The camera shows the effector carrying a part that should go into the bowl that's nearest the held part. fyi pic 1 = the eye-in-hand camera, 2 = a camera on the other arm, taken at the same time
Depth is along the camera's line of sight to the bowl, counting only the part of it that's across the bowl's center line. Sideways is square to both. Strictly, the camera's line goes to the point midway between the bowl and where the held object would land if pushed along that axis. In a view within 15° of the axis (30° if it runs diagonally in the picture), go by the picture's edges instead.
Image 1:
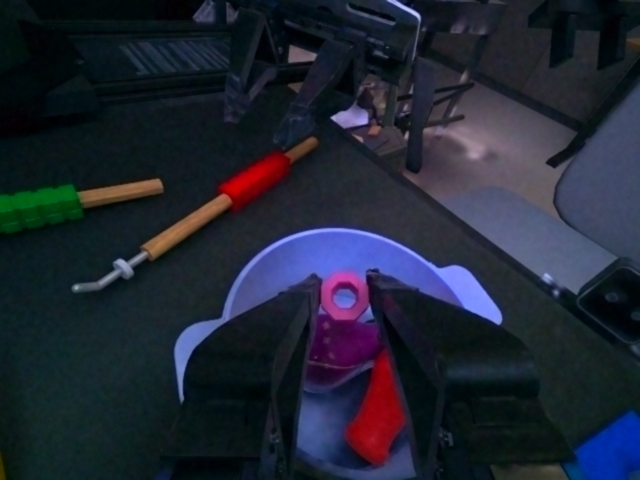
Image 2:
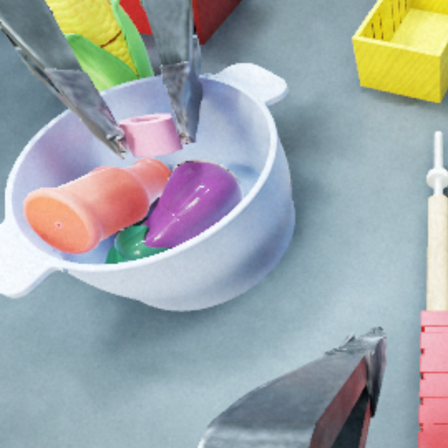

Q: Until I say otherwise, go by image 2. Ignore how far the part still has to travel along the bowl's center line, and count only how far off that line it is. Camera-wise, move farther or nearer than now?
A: Farther
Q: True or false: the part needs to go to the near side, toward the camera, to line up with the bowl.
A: False
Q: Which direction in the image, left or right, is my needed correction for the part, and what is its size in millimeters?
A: Left, 6.8 mm
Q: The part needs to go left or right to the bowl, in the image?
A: Left
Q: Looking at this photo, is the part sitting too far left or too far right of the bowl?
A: It's sitting too far right.
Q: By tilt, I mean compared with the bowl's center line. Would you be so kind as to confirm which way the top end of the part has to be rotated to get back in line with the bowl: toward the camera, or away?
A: Toward
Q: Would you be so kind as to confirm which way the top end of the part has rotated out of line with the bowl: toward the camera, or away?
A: Away
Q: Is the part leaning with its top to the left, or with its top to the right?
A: Top to the right
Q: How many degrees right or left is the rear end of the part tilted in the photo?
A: 17.6° right.
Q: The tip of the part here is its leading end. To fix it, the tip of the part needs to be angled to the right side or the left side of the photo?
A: It needs to be angled to the right side.
